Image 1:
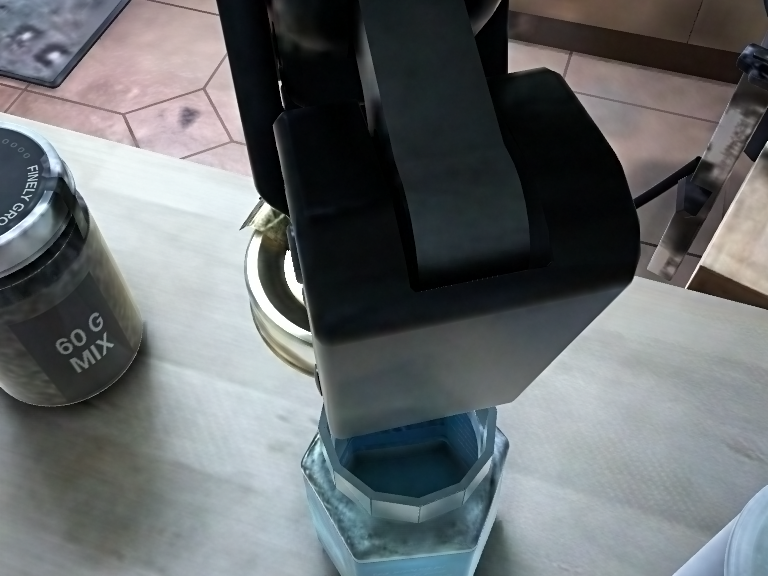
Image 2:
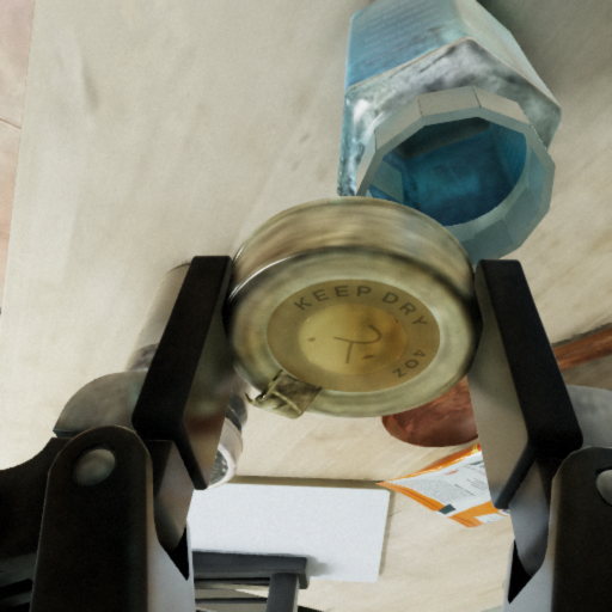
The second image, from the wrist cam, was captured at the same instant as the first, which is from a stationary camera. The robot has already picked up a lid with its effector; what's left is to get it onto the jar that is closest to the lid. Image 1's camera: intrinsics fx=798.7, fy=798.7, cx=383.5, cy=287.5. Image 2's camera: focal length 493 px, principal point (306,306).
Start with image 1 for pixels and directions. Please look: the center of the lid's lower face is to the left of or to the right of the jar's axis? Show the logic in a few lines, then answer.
Leading end at (357,289), jar at (408,418)
Gap along the axis ≈ 24.3 mm
Pushed straight on, it lands at (360,344)
Its miss has a component of 47.4 px left
Scale that way ≈ 4.1 px/mm
Offset = 47.4 / 4.1 = 11.6 mm
Final answer: Left
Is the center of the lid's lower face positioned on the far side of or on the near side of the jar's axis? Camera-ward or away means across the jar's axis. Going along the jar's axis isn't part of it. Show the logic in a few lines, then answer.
Image 1: leading end at (357,289), jar at (408,418)
Image 2: leading end at (348,299), jar at (452,202)
Let g be the gap along the axis, d the offset away from image 1's camera, and s the offset to the right in image 1
s ≈ -11.6 mm
In image 1 it looks 28.2 mm out along the axis: 0.43 g + 0.9 d + 0.06 s = 28.2
In image 2 it looks 12.7 mm out along the axis: 0.55 g - 0.44 d - 0.71 s = 12.7
Solving: g = 24.5 mm, d = 20.4 mm
Final answer: Far side
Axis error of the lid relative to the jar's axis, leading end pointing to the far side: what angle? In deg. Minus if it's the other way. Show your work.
Leading end at (357,289)
10 mm back along its center line: (355,263)
If it were straight, that would be at (356,263)
The difference has a component of 0.4 px to the near side
At about 3.73 px/mm, that's 0.4 / 3.73 = 0.1 mm
Its rear end leans asin(0.1 / 10) = 1° that way, so its leading end points to the far side
Final answer: +1
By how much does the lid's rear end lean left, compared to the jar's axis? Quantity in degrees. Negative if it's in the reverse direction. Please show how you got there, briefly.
Leading end at (357,289)
10 mm back along its center line: (355,263)
If it were straight, that would be at (356,263)
The difference has a component of 0.8 px left
At about 4.63 px/mm, that's 0.8 / 4.63 = 0.2 mm
Its rear end leans asin(0.2 / 10) = 1° that way, so its leading end points right
Final answer: +1
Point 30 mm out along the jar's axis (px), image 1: (411,355)
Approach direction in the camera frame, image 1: [0.00, 0.57, 0.82]
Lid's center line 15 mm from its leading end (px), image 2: (348,357)
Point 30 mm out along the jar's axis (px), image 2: (475,293)
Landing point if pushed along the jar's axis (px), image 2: (350,229)
